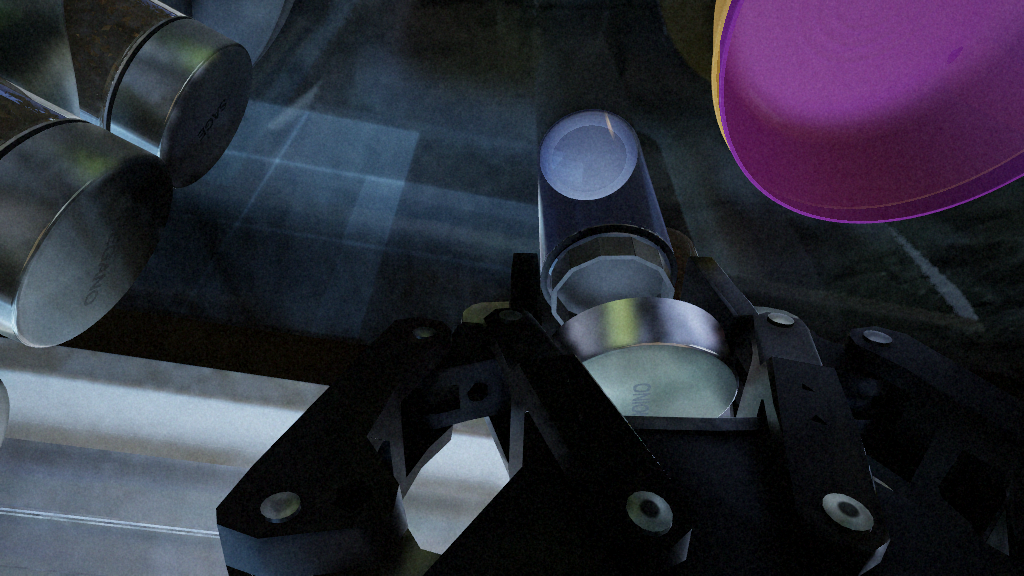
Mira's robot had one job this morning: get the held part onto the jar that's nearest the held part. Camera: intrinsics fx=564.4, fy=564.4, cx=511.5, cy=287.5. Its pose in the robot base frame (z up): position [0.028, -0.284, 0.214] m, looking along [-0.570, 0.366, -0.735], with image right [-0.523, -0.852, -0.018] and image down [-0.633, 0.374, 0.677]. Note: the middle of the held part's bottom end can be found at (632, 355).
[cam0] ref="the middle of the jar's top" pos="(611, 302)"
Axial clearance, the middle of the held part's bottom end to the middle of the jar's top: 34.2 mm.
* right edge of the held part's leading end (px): (725, 342)
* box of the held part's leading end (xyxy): [543, 296, 724, 402]
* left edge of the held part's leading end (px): (545, 368)
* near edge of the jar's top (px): (603, 255)
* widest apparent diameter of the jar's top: 123 px
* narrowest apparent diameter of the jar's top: 86 px
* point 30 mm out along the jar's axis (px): (624, 380)
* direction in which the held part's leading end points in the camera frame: [0.00, -0.74, 0.68]
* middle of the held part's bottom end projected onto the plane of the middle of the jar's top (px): (616, 264)
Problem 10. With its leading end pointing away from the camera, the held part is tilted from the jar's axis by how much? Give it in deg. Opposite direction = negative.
-5
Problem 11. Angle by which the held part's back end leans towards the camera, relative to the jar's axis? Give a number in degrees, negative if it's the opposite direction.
-5
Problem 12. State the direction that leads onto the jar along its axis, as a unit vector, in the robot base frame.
[0.00, 0.00, -1.00]
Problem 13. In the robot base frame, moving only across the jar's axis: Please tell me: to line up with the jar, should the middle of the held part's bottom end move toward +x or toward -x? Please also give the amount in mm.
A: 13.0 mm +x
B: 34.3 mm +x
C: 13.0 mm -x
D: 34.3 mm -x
C
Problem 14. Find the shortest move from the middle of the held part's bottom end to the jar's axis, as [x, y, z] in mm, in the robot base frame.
[-13.0, 7.4, 0.0]
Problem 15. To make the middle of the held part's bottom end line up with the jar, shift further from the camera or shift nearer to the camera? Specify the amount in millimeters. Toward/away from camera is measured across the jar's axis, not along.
14.7 mm further
